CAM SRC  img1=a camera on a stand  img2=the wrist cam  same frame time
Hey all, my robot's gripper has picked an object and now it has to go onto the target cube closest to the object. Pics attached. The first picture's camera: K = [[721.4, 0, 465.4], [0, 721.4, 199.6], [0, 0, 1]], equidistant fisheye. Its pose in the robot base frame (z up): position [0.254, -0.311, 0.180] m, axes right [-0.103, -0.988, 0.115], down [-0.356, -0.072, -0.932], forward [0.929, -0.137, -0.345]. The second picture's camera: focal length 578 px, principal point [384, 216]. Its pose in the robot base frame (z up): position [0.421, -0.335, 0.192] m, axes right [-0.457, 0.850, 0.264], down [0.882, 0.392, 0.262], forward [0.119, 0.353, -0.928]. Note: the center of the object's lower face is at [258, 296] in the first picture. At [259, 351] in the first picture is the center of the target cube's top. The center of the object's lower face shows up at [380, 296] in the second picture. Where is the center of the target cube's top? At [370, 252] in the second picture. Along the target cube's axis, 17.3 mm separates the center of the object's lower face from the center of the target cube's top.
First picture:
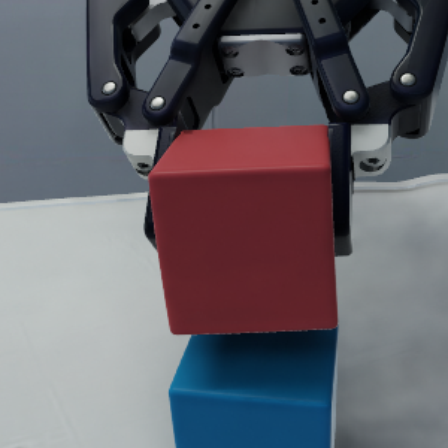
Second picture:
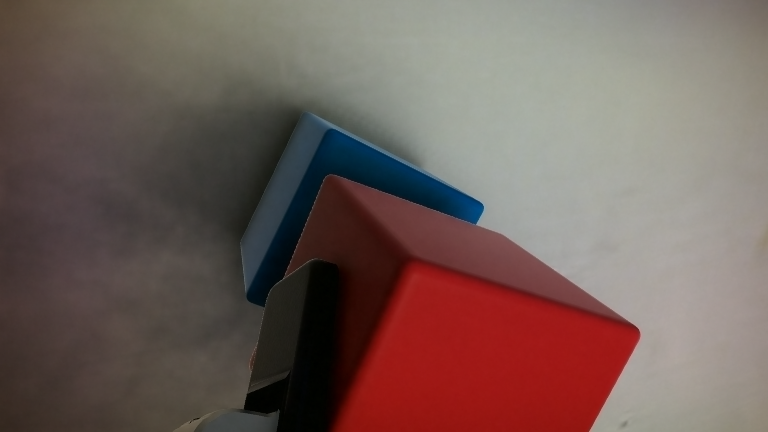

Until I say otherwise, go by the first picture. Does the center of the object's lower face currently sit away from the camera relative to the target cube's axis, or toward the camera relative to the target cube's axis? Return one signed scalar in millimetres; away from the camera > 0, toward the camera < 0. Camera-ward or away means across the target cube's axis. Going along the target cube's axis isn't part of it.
5

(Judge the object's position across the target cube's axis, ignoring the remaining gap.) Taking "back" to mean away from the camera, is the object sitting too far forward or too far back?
too far back
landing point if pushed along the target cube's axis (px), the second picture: [363, 271]
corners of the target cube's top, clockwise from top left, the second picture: [330, 126], [488, 207], [405, 361], [243, 302]

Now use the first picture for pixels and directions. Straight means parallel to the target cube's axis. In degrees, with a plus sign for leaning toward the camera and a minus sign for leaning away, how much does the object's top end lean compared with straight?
-2°

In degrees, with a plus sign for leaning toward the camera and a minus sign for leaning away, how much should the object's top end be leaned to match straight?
+2°

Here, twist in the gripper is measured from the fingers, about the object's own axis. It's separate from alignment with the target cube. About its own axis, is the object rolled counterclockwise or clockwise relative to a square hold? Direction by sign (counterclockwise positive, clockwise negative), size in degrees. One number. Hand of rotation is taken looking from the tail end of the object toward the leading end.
5

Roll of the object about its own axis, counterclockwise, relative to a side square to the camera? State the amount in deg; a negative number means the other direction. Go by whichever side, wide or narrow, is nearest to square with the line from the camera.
-7

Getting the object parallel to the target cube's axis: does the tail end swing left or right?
right

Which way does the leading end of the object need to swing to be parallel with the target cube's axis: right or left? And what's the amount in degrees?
left, 5°
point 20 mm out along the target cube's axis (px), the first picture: [258, 297]
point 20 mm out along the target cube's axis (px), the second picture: [391, 280]

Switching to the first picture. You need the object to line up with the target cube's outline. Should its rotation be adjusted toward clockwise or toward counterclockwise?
It should be adjusted toward clockwise.

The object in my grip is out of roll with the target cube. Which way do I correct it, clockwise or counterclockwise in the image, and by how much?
Clockwise, by 5°.
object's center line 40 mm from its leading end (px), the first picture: [248, 176]
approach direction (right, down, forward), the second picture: [-0.26, -0.26, 0.93]
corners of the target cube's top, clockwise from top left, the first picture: [201, 307], [339, 318], [331, 404], [166, 389]
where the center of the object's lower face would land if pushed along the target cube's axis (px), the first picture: [259, 342]
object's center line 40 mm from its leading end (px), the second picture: [451, 395]
